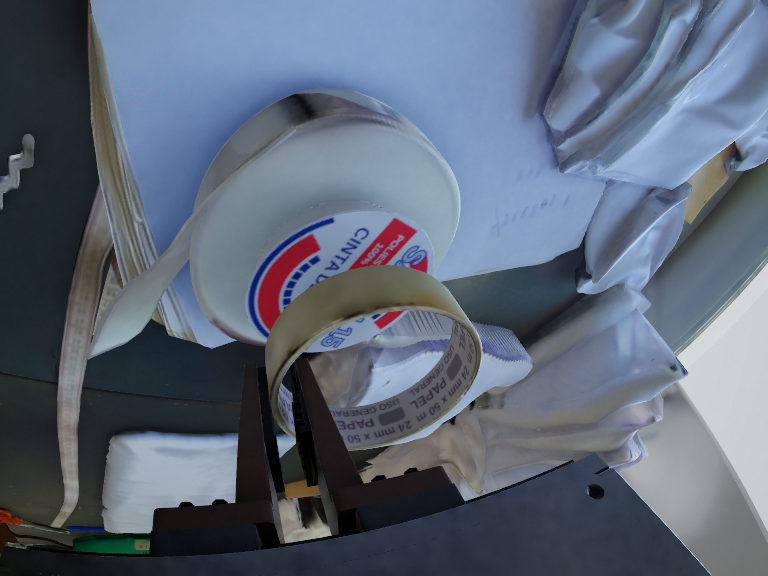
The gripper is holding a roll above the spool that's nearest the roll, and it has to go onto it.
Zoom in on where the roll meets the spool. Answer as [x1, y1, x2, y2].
[100, 80, 490, 470]
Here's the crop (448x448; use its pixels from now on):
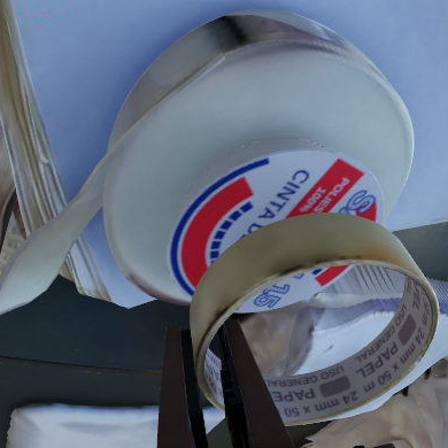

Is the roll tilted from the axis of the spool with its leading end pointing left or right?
right

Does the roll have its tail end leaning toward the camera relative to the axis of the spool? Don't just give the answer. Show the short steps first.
Leading end at (306, 309)
20 mm back along its center line: (322, 353)
If it were straight, that would be at (327, 358)
The difference has a component of 5.4 px toward the camera
At about 1.22 px/mm, that's 5.4 / 1.22 = 4.4 mm
Its tail end leans asin(4.4 / 20) = 13° that way, so its leading end points away from the camera
Answer: yes

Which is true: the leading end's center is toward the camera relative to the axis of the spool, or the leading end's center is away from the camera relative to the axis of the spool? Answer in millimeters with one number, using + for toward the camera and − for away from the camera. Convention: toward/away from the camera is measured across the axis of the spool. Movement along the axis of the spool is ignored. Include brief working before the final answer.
Leading end at (306, 309), spool at (281, 245)
Gap along the axis ≈ 20.5 mm
Pushed straight on, it lands at (286, 265)
Its miss has a component of 20.6 px away from the camera
Scale that way ≈ 1.67 px/mm
Offset = 20.6 / 1.67 = 12.3 mm
Answer: -12.3
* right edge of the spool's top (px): (387, 200)
